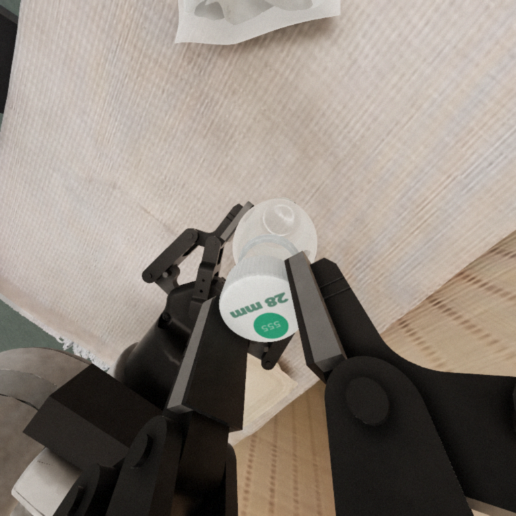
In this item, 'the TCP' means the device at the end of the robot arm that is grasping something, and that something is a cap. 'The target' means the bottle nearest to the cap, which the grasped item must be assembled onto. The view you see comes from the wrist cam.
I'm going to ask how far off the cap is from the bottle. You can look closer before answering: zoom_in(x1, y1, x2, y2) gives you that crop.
zoom_in(200, 230, 310, 340)
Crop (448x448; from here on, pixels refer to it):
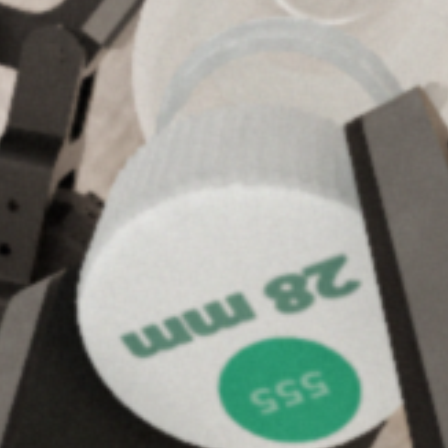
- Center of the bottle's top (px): [269, 200]
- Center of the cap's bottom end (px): [260, 242]
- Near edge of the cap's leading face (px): [299, 105]
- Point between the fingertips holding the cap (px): [261, 306]
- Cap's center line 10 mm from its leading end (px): [253, 310]
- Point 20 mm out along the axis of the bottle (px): [242, 301]
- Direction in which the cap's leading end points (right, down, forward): [0.08, -0.44, 0.89]
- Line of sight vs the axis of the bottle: 25°
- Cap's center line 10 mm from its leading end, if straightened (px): [246, 295]
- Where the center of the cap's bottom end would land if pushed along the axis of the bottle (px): [266, 220]
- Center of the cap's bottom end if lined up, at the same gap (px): [263, 221]
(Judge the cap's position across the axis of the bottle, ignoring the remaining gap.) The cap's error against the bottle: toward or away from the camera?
Away
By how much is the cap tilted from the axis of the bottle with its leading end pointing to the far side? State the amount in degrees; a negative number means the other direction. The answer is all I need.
-8
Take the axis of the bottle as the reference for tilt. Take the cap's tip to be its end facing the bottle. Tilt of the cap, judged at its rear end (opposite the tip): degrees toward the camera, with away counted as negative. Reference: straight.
-8°
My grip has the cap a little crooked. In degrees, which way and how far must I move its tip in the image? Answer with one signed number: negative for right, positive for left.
-6°
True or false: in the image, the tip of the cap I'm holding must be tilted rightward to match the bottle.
True
